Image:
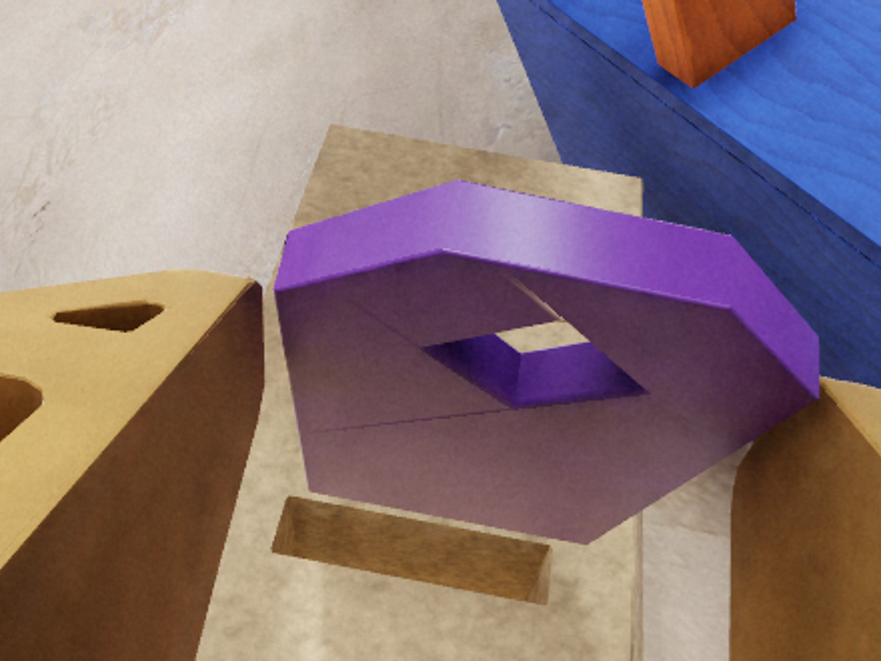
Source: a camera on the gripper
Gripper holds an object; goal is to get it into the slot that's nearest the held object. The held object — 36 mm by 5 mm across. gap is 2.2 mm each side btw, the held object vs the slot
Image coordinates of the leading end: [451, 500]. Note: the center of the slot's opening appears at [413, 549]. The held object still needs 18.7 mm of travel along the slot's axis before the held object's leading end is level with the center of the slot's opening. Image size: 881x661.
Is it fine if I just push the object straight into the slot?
No. Swing the object's tail end 3.5° to the left and 14.1° away from the viewer, pivoting on its leading end. Move the object 3.9 mm to the left. Then push it straight in.
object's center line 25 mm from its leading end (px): [482, 442]
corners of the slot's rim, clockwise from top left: [287, 495], [552, 545], [547, 606], [269, 552]
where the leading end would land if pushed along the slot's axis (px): [438, 559]
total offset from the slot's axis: 4.0 mm
